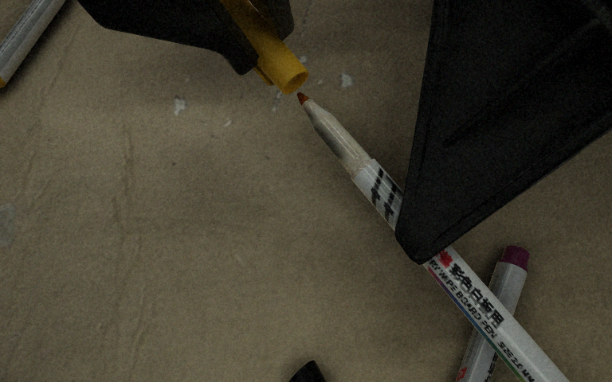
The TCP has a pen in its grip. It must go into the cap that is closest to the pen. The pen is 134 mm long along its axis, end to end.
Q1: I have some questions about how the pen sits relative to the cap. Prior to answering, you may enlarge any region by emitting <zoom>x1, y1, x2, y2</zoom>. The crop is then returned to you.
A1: <zoom>240, 50, 370, 180</zoom>
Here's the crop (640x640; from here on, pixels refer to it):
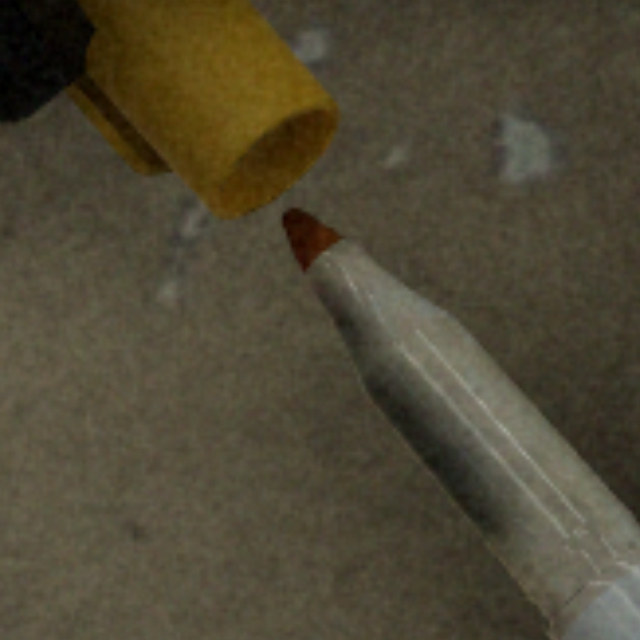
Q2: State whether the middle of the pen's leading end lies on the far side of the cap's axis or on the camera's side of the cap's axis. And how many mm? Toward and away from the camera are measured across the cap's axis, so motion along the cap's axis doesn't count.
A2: 6.2 mm to the far side
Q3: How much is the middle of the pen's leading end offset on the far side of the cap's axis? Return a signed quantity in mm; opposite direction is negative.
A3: 6.2
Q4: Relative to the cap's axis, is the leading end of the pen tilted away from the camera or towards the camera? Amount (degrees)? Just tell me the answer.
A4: 0 degrees
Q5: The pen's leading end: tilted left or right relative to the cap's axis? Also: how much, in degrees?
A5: 0 degrees
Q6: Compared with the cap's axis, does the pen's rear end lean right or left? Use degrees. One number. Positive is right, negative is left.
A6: 0
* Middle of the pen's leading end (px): (287, 211)
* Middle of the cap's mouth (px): (277, 162)
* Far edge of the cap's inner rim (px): (293, 181)
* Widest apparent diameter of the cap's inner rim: 143 px
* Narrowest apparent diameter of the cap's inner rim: 50 px
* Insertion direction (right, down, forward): [-0.62, -0.75, 0.21]
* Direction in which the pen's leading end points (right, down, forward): [-0.62, -0.75, 0.22]
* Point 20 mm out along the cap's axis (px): (470, 385)
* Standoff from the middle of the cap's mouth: 0.8 mm
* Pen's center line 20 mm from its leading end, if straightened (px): (474, 429)
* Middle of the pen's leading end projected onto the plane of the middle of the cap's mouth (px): (279, 203)
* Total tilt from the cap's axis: 1 degree
